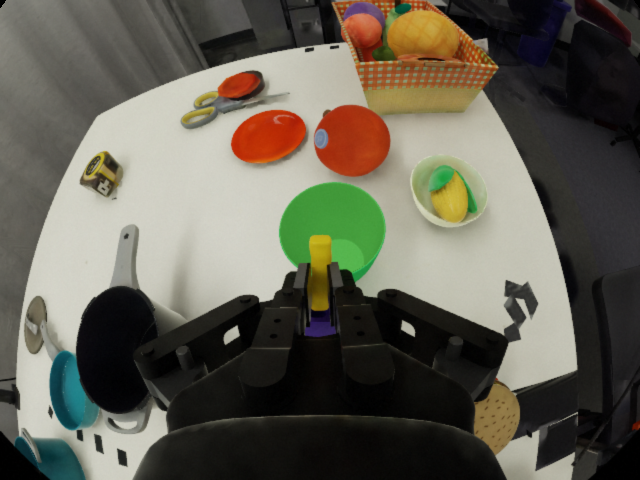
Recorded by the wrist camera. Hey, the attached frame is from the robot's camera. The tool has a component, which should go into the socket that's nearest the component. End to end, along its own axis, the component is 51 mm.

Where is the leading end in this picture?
(319, 306)

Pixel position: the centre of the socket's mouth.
(316, 311)

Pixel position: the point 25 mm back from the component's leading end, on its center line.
(319, 276)

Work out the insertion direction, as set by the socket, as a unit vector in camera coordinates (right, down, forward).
[0.00, 0.83, 0.56]

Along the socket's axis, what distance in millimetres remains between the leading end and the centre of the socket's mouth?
2.8 mm

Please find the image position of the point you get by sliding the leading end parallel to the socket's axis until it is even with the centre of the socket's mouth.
(319, 309)

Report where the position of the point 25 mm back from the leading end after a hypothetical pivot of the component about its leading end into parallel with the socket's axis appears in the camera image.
(319, 278)

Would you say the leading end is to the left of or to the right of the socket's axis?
right

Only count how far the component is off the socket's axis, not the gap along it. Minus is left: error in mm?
2.4 mm

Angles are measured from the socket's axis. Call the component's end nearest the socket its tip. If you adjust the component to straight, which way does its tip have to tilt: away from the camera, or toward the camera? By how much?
Away from the camera, 4 degrees

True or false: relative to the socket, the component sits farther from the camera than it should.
True

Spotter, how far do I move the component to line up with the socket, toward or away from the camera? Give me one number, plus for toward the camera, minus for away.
+1.6 mm
